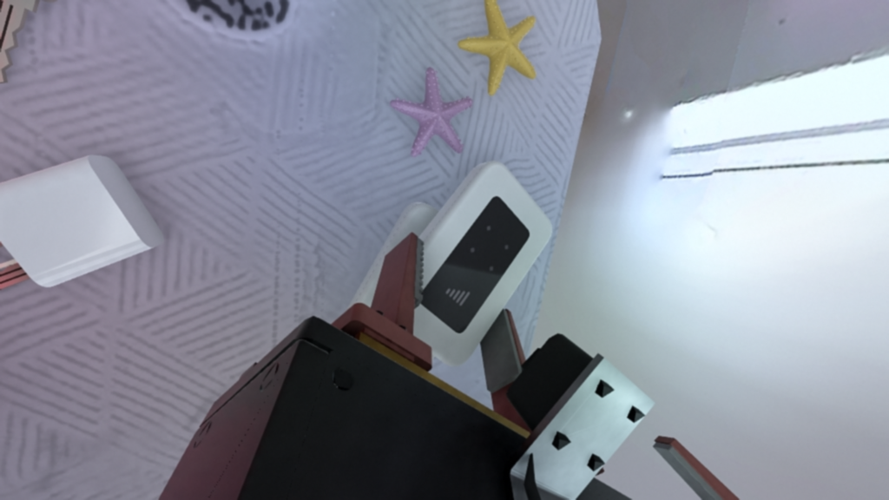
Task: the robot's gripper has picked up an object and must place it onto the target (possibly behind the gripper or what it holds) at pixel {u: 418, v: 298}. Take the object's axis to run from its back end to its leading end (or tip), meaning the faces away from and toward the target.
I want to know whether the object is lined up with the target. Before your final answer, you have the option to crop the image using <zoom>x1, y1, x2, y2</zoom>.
<zoom>200, 0, 680, 480</zoom>
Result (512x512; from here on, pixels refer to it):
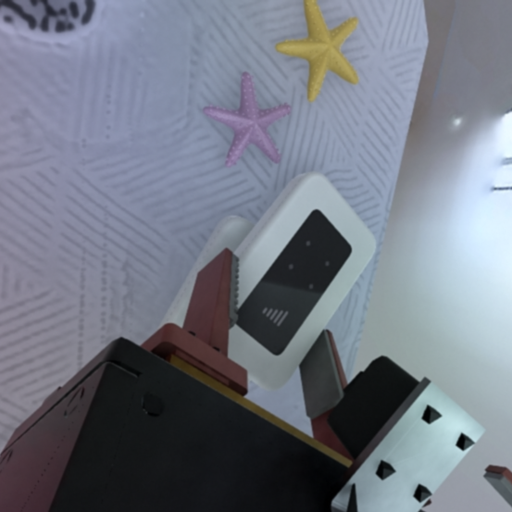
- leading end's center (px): (281, 278)
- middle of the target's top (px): (233, 318)
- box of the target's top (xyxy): [136, 211, 318, 414]
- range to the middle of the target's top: 19.6 cm
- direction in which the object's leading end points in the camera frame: [-0.46, -0.09, 0.88]
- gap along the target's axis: 1.24 cm
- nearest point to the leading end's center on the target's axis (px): (240, 326)
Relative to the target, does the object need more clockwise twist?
No.
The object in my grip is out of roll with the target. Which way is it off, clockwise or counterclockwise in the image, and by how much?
Clockwise, by 11.9°.
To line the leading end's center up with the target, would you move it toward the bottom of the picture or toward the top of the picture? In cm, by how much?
down, 2.26 cm
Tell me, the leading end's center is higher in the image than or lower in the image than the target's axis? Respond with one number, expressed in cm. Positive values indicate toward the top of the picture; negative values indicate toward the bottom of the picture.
2.26
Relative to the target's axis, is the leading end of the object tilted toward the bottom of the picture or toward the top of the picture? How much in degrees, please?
down, 5.6 degrees
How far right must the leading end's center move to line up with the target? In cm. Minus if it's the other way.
-2.20
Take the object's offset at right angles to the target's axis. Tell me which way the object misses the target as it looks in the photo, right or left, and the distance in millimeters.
Right, 22.0 millimeters
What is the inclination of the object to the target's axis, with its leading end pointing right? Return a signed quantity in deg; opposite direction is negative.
-6.5
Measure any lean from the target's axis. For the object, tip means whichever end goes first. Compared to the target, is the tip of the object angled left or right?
Left.
